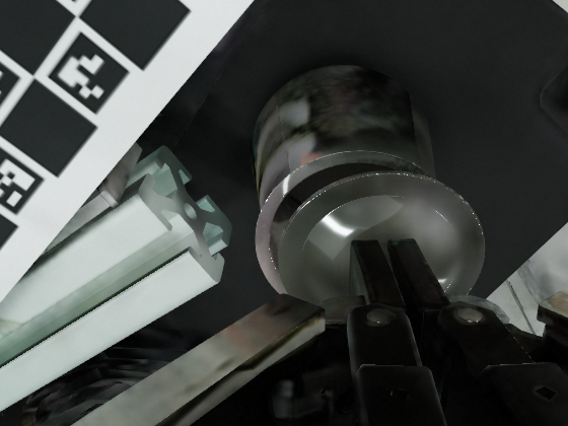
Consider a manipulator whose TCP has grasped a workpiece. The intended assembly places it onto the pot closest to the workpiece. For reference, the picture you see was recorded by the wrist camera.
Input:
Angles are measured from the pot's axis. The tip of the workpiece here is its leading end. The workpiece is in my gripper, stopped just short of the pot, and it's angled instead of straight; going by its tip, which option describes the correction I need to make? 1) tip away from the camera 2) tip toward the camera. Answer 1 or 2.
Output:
1

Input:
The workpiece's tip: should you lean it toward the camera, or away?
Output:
away

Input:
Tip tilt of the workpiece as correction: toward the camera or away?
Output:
As correction, the tip should be tilted 5° away from the camera.

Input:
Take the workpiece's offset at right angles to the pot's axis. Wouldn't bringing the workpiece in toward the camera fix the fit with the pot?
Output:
Yes

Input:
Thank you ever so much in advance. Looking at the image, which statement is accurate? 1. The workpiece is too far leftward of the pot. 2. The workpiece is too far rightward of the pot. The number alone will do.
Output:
2

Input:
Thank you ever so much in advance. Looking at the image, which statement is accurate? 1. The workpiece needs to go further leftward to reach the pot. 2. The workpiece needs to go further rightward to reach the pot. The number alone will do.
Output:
1

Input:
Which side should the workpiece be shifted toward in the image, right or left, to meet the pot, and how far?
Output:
Left, 5.9 mm
